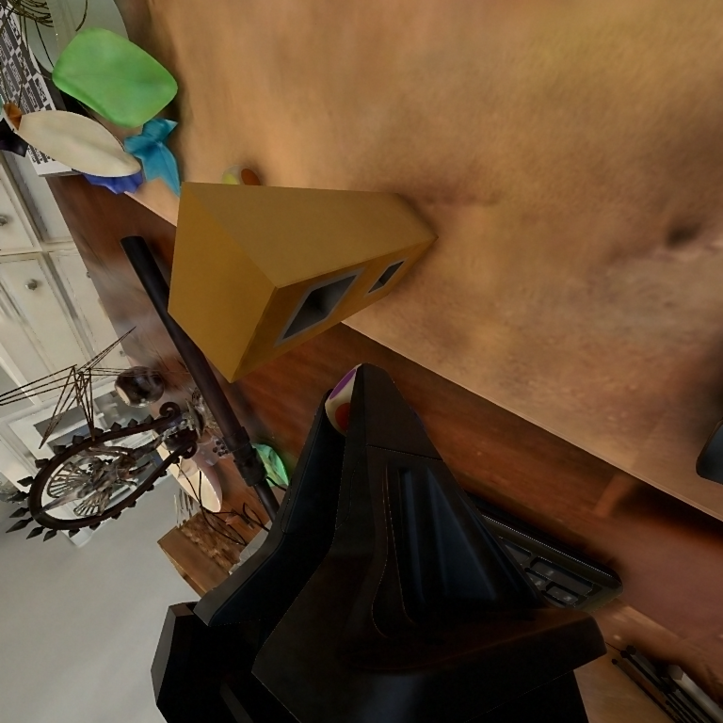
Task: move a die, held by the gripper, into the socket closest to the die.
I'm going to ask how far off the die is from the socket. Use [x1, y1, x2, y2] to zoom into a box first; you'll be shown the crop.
[180, 250, 370, 440]
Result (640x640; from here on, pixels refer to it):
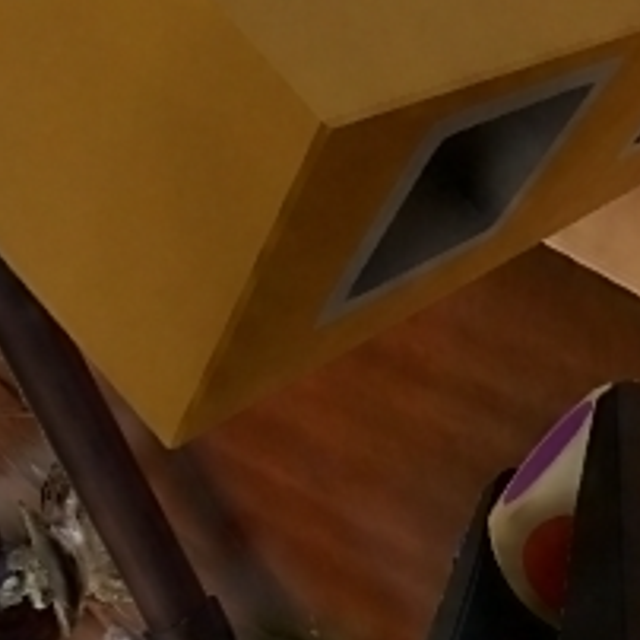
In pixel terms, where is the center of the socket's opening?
(471, 191)
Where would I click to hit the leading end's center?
(547, 450)
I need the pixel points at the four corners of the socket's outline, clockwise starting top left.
(441, 137), (599, 78), (491, 228), (340, 305)
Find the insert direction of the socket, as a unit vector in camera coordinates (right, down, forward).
[-0.67, -0.74, 0.04]
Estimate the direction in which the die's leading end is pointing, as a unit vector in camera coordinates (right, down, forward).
[-0.74, -0.66, -0.14]
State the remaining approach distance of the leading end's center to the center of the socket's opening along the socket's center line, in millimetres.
26 mm
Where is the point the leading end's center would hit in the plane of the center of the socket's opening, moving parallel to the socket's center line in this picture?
(391, 275)
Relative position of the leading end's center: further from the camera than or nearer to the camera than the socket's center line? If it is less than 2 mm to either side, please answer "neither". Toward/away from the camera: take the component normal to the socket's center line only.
further
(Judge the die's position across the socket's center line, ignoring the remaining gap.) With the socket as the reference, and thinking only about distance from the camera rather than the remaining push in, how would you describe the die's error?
Further from the camera than the target
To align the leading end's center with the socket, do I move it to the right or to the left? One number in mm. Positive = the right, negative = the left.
+13
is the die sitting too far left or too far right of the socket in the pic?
too far left
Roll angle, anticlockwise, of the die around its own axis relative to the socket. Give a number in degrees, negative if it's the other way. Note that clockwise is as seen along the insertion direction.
-10
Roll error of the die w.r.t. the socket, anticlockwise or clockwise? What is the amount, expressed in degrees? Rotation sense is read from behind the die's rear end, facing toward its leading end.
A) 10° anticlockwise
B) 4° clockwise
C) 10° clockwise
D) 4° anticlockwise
C
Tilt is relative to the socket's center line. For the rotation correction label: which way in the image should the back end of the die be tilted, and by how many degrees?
Left, 7°
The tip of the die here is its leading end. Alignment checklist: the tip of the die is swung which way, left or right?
left
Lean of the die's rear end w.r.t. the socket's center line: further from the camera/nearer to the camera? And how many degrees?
10° further
